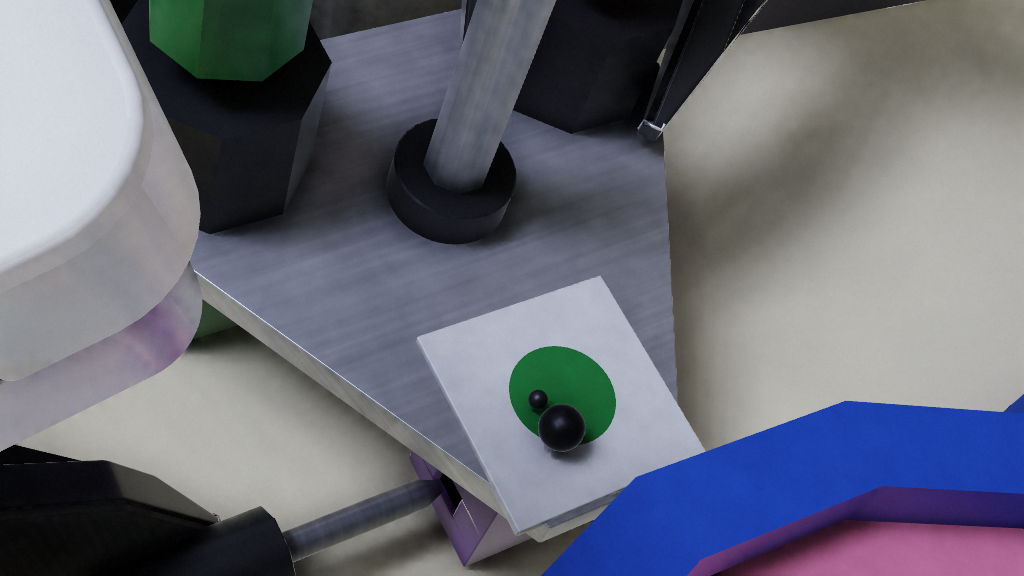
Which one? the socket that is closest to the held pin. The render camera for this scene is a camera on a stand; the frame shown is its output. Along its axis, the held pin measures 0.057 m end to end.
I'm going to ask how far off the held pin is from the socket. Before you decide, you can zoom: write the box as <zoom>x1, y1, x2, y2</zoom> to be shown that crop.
<zoom>270, 316, 530, 576</zoom>
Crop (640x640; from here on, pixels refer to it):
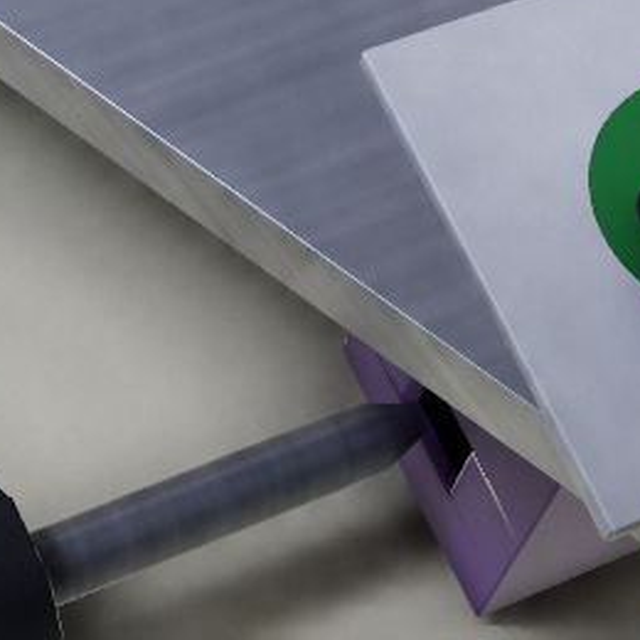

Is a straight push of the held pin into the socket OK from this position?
Not yet. Move the held pin 0.8 mm down in the image and 1.8 mm farther from the camera. Then guide it straight in.

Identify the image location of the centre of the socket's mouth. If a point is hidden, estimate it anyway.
x=439, y=424

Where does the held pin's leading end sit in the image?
x=423, y=416

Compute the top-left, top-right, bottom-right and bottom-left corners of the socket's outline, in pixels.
x=428, y=365, x=469, y=443, x=450, y=482, x=410, y=405

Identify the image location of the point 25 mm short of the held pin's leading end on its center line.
x=82, y=553

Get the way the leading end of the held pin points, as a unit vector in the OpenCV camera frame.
[0.85, -0.29, 0.44]

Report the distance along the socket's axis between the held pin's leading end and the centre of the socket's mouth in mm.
1.6 mm

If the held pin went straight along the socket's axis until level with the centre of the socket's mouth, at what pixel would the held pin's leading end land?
x=443, y=409

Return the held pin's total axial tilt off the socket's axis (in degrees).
1°
